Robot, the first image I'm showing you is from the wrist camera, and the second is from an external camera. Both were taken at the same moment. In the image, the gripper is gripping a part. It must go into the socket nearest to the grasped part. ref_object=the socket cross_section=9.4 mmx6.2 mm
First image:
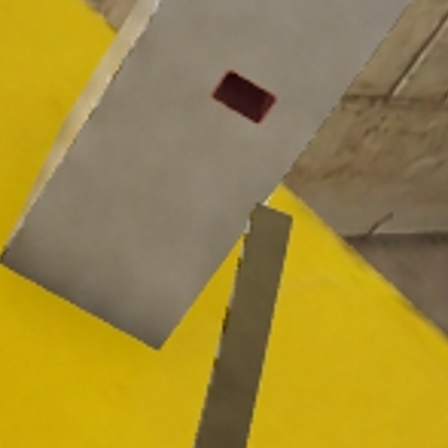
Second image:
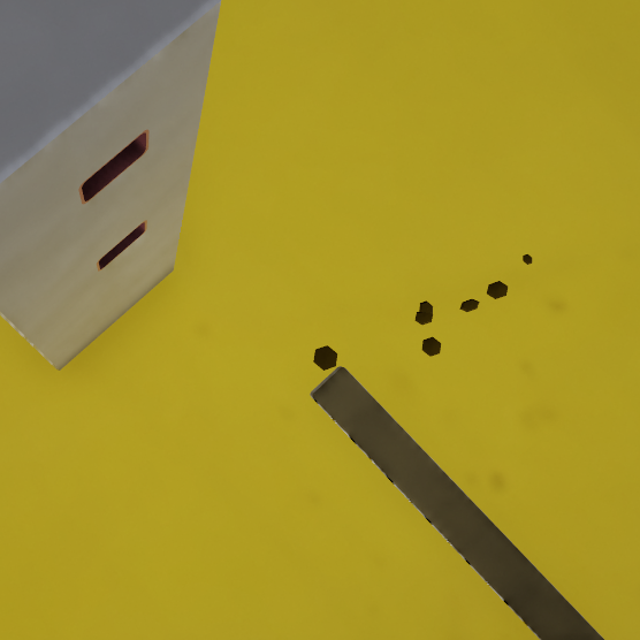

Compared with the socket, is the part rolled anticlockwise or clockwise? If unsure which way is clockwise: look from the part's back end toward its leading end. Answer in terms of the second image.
anticlockwise
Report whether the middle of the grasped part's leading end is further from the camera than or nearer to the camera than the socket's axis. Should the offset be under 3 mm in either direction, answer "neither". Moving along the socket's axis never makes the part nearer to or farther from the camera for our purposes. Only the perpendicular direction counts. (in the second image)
neither
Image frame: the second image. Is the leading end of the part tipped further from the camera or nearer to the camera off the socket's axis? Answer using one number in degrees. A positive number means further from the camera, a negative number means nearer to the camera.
-5
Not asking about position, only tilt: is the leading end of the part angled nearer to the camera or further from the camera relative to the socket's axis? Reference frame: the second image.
nearer
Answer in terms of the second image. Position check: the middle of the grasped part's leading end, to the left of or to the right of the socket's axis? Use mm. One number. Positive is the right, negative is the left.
+8
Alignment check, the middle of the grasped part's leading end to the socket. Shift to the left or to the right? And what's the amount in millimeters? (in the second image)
left, 8 mm
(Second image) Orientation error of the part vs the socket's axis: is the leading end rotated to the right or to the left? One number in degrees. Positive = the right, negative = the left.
0
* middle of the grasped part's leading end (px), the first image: (271, 215)
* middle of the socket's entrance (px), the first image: (244, 97)
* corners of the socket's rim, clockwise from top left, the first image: (229, 69), (276, 97), (258, 124), (211, 96)
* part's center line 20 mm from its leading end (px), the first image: (252, 301)
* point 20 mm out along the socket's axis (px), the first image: (228, 156)
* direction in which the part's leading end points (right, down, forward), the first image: [0.14, -0.54, 0.83]
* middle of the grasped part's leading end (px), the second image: (325, 379)
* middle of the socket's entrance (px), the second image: (122, 246)
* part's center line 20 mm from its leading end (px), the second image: (426, 486)
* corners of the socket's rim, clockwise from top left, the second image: (98, 261), (144, 220), (144, 232), (100, 270)
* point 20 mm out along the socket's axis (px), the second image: (211, 342)
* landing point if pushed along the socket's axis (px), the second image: (160, 206)
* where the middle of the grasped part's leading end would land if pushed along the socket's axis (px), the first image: (294, 104)
